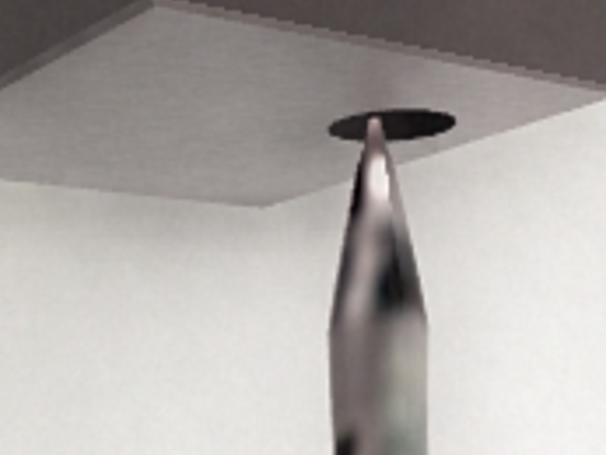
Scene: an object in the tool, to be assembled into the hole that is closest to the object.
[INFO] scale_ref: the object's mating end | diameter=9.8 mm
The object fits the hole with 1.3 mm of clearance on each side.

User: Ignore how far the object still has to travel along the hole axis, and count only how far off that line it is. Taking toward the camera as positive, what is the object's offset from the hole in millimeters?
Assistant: 3 mm
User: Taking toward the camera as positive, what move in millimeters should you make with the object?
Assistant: -3 mm
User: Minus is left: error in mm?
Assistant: -2 mm
